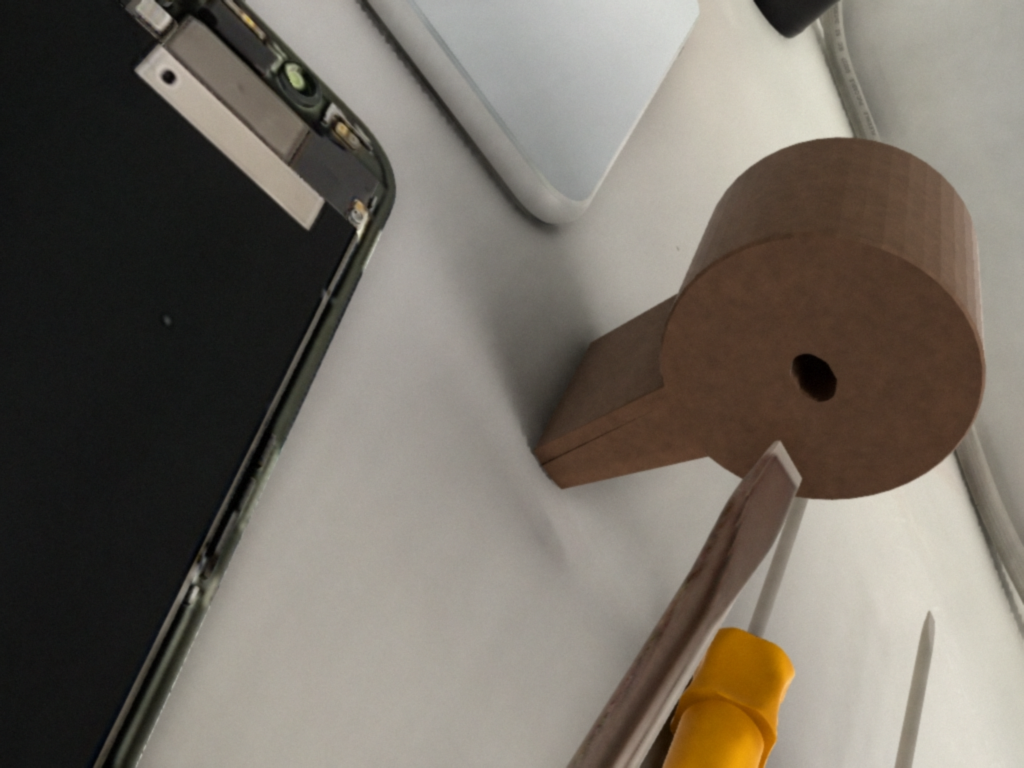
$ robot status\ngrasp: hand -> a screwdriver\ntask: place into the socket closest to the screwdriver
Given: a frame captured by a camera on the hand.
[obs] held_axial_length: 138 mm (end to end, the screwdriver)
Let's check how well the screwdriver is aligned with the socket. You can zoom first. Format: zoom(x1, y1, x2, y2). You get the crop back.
zoom(450, 170, 970, 690)
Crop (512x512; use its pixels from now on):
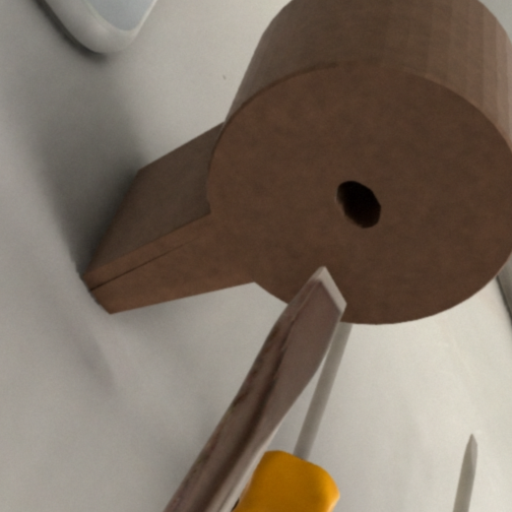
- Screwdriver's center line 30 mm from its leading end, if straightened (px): (296, 473)
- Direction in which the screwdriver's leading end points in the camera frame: [0.54, -0.58, 0.61]
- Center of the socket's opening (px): (357, 204)
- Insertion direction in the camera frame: [0.33, -0.53, 0.78]

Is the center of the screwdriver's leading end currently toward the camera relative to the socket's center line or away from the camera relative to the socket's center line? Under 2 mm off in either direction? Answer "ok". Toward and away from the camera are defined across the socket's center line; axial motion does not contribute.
Toward

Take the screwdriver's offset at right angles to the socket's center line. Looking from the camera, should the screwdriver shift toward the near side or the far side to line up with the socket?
Far side

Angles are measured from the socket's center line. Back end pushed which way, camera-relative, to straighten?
Toward the camera.

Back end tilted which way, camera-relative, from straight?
Away from the camera.
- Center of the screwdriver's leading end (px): (333, 285)

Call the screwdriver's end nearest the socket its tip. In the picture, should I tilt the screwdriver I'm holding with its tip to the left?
Yes
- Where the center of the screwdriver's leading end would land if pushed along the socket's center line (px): (356, 168)
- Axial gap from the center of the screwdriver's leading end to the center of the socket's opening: 27.4 mm
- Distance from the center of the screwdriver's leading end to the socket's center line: 5.9 mm
